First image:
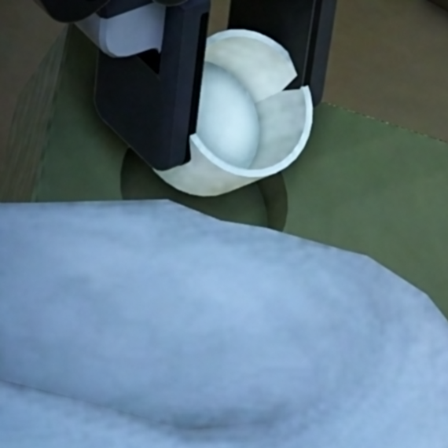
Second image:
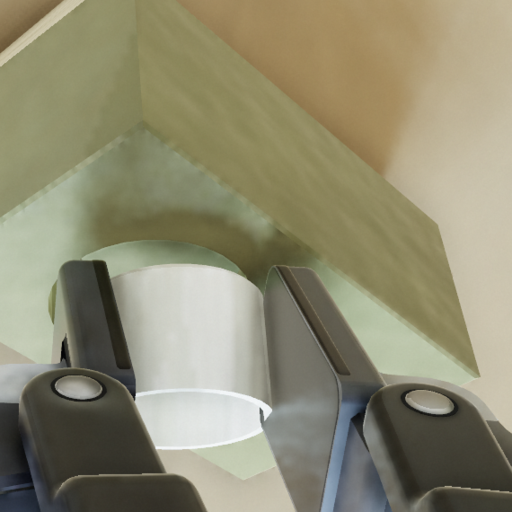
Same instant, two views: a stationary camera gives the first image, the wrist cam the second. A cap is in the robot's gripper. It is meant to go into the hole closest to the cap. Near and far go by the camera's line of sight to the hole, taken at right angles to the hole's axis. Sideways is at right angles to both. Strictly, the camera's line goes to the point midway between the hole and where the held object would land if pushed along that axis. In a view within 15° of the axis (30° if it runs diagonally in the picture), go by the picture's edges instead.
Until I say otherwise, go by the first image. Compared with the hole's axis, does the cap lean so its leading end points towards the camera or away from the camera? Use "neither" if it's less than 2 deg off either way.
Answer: away
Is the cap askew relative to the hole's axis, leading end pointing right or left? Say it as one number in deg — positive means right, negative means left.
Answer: -12
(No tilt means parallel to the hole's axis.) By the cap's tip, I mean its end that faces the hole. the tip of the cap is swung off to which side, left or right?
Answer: left
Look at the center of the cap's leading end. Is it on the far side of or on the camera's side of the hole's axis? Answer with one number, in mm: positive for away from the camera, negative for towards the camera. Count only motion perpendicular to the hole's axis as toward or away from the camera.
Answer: 5.5
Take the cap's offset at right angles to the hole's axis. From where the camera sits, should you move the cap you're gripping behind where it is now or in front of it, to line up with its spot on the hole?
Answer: In front
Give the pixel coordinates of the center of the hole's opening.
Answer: (205, 191)
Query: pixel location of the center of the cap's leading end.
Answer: (197, 125)
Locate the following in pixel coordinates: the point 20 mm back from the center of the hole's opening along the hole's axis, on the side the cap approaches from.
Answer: (244, 147)
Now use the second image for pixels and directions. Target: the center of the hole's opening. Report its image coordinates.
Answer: (149, 305)
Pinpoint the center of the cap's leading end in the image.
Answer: (172, 299)
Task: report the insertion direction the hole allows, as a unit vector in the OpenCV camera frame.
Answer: [0.02, -0.75, 0.66]
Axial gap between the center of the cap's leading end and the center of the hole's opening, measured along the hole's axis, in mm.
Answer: 6.5 mm
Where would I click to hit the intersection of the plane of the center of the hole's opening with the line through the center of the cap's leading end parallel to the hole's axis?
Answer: (170, 265)
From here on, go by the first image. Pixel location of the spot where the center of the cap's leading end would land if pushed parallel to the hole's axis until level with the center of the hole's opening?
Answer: (185, 140)
